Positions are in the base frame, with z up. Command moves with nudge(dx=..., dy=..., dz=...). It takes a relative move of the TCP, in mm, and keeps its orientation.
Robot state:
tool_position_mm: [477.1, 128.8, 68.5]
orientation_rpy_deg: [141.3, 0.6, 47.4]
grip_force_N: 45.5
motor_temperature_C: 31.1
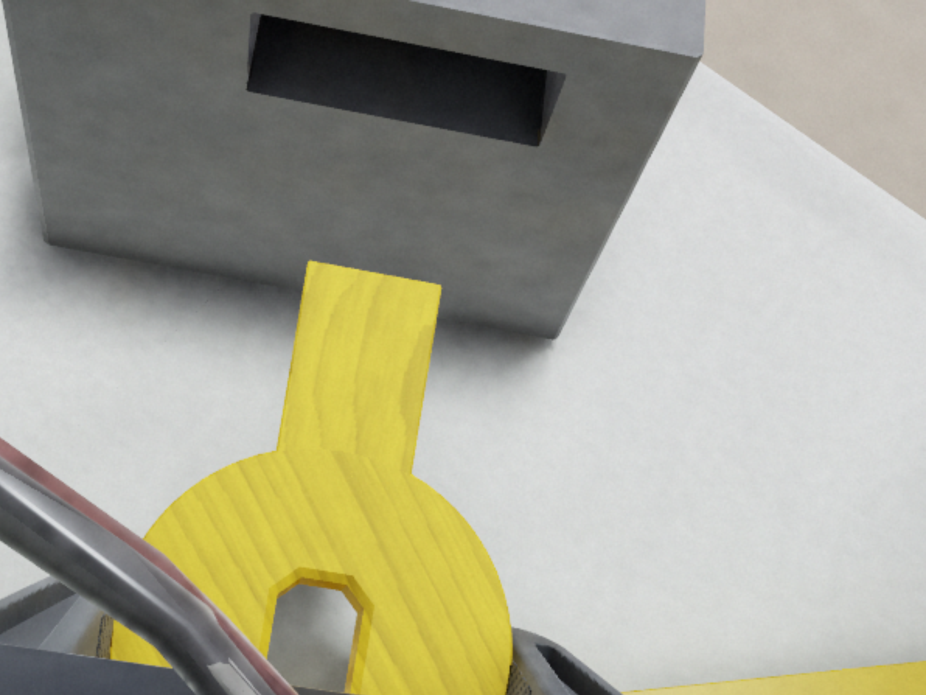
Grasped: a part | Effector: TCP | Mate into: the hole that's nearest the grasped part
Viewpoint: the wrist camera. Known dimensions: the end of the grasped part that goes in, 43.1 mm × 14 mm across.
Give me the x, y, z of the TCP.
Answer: [477.1, 128.8, 68.5]

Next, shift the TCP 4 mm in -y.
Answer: nudge(dx=0.0, dy=-4.0, dz=0.0)
